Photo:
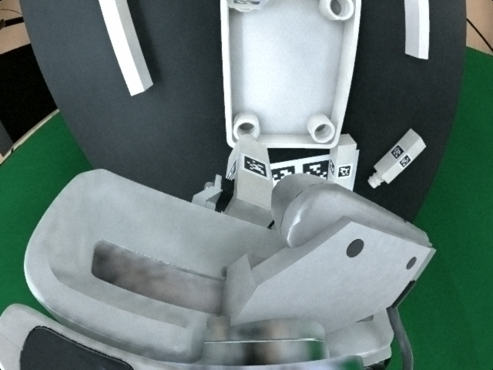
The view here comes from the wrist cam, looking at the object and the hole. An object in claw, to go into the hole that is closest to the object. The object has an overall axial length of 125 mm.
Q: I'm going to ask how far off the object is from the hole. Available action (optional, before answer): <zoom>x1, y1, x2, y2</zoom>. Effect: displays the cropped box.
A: <zoom>180, 100, 280, 200</zoom>
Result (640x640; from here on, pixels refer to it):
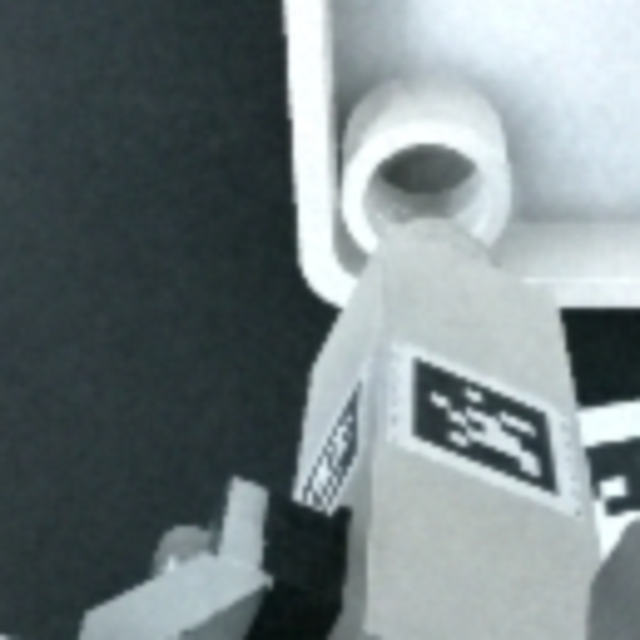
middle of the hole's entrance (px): (426, 201)
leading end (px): (432, 266)
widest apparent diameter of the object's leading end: 112 px
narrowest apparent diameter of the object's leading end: 101 px
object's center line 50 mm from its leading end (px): (433, 407)
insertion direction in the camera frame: [-0.03, -0.66, 0.75]
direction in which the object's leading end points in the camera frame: [0.00, -0.59, 0.81]
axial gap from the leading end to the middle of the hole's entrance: 20.3 mm
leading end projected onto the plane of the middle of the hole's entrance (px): (428, 214)
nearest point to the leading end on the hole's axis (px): (429, 253)
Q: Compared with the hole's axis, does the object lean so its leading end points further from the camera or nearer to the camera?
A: further
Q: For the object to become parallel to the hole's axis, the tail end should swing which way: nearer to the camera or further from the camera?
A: further
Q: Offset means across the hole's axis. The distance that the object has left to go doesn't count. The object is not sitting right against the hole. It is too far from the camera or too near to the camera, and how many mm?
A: Too far from the camera, by 2.9 mm.
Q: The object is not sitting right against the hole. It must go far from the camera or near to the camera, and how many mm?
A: Near to the camera, by 2.9 mm.
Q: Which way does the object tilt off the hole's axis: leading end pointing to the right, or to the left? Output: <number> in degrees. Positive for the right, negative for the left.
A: 1
